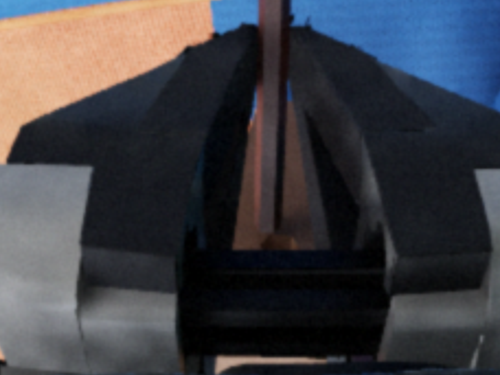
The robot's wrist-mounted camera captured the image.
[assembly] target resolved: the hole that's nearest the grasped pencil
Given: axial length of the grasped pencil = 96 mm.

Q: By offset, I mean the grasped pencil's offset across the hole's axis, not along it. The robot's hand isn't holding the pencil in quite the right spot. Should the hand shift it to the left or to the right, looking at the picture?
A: It should shift it to the right.
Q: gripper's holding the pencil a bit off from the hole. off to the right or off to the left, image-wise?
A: to the left
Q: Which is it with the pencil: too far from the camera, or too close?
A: Too far from the camera, 5 mm.
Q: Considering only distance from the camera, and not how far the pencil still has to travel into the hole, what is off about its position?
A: It is too far from the camera
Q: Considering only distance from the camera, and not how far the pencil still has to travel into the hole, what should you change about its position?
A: Move it closer to the camera
